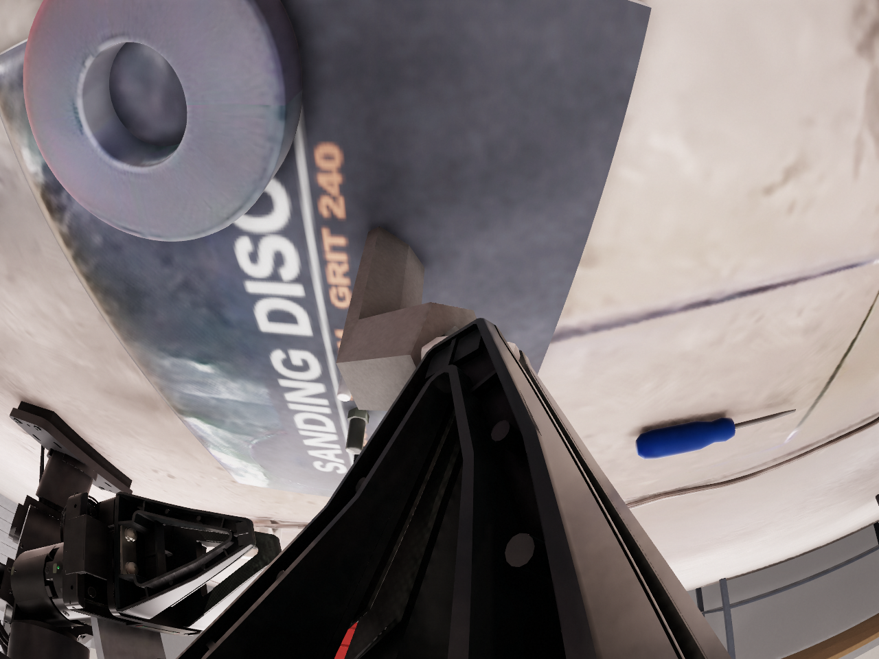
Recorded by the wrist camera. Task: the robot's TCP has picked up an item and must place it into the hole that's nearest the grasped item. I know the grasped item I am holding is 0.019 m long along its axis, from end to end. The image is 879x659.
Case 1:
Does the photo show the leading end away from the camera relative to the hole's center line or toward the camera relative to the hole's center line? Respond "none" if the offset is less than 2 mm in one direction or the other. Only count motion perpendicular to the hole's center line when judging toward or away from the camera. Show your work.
Leading end at (434, 361), hole at (455, 357)
Gap along the axis ≈ 0.3 mm
Pushed straight in, it lands at (433, 361)
Its miss has a component of 22.1 px toward the camera
Scale that way ≈ 3.33 px/mm
Offset = 22.1 / 3.33 = 6.6 mm
Final answer: toward
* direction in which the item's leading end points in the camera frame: [-0.70, 0.10, 0.71]
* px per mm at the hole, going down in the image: 4.7
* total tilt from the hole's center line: 2 deg
